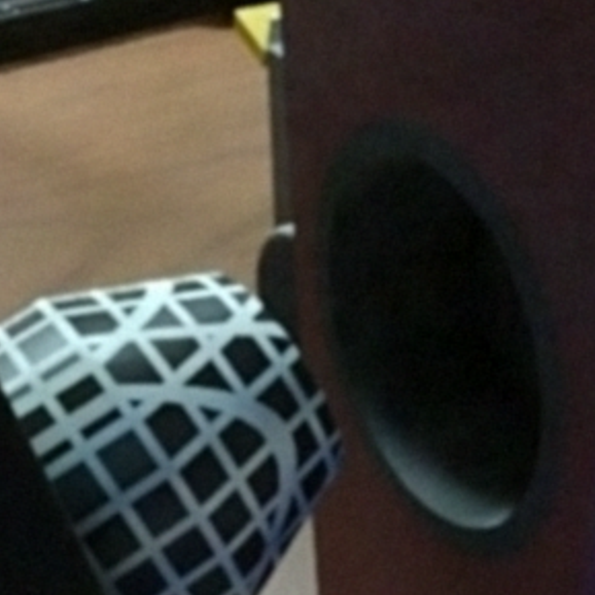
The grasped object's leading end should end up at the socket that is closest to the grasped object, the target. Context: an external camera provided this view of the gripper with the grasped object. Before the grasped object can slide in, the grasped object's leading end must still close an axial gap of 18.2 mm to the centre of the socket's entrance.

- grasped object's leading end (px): (277, 371)
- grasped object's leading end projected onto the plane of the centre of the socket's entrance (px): (417, 327)
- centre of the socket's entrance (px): (420, 348)
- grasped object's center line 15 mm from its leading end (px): (162, 447)
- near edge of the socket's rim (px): (526, 316)
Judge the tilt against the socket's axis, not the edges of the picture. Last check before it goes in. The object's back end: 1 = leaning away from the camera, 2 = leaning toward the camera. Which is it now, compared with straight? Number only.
1
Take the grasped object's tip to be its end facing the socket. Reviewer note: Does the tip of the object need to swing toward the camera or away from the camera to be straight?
The tip needs to swing 7.3° away from the camera.
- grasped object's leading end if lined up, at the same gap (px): (281, 393)
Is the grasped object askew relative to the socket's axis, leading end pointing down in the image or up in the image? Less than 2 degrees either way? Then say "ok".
up
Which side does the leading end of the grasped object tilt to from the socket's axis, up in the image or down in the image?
up
